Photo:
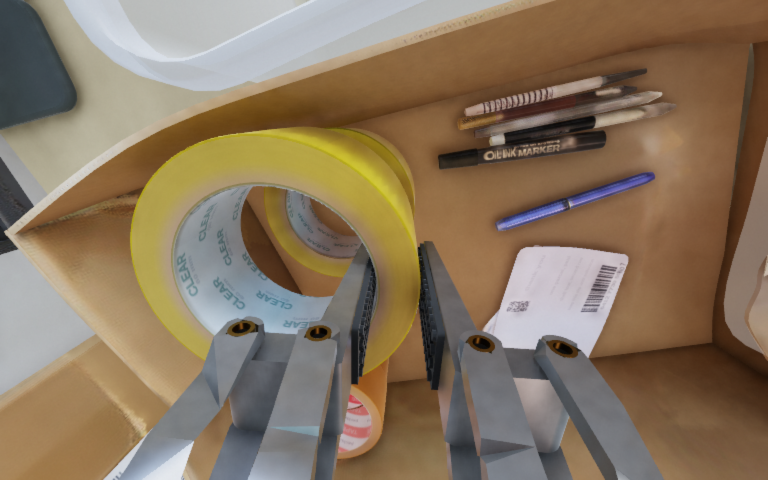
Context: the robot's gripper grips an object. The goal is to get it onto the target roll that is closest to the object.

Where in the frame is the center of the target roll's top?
(337, 209)
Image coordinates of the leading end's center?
(314, 232)
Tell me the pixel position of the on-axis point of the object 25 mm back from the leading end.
(302, 250)
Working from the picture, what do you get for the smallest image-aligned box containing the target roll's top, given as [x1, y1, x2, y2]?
[263, 127, 414, 277]
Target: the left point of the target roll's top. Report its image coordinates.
(263, 207)
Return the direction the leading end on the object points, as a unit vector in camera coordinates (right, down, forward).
[0.05, -0.39, 0.92]
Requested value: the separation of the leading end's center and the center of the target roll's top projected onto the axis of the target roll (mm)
60.1
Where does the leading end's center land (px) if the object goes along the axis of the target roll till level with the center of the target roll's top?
(338, 207)
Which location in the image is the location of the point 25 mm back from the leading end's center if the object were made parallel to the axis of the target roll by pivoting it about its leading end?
(299, 247)
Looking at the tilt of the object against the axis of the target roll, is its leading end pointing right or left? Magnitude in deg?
3° left
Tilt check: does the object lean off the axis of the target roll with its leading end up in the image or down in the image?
Up
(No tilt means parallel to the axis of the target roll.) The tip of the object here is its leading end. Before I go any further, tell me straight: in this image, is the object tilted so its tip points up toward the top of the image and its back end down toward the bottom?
Yes
